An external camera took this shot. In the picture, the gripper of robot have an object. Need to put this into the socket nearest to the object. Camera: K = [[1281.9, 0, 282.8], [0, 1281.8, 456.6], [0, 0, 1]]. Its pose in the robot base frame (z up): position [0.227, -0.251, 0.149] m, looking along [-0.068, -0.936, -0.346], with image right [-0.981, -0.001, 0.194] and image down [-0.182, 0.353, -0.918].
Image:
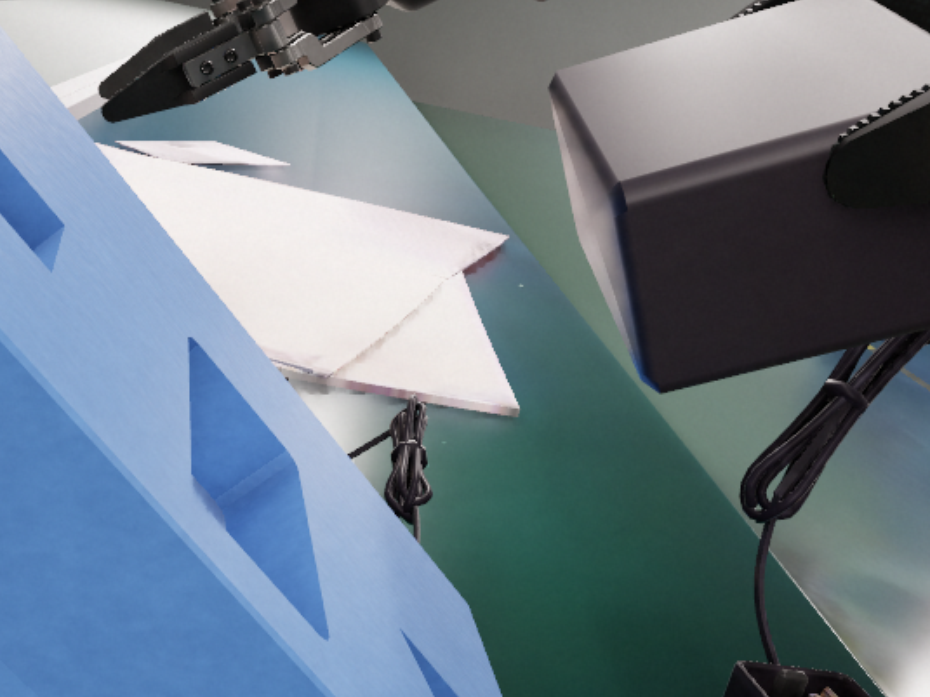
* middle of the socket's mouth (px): (252, 474)
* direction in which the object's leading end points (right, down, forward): [-0.95, 0.24, 0.18]
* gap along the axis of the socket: 54.8 mm

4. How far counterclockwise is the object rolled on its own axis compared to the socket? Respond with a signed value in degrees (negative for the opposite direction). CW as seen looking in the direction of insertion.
1.3

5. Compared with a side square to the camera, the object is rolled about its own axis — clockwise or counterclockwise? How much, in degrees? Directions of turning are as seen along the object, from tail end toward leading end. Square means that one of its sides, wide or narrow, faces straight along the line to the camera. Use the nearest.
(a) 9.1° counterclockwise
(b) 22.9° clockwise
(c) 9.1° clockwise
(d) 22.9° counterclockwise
d
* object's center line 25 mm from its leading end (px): (796, 166)

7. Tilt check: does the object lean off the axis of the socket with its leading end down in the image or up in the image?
up

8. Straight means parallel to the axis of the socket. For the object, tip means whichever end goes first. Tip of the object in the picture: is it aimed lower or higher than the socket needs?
higher
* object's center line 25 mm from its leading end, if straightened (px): (768, 99)

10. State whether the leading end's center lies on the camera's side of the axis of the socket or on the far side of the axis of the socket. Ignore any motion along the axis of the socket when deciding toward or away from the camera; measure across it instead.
camera's side
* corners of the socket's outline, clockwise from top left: (188, 331), (296, 461), (331, 649), (191, 492)
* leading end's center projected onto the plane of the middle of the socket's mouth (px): (241, 464)

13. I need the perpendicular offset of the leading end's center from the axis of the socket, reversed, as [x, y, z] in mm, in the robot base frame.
[-1.9, -1.7, -1.7]

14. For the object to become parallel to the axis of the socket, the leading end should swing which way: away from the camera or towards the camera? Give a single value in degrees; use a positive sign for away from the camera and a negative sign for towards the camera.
0.8
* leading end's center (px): (591, 222)

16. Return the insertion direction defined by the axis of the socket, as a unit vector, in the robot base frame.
[0.67, 0.00, -0.74]
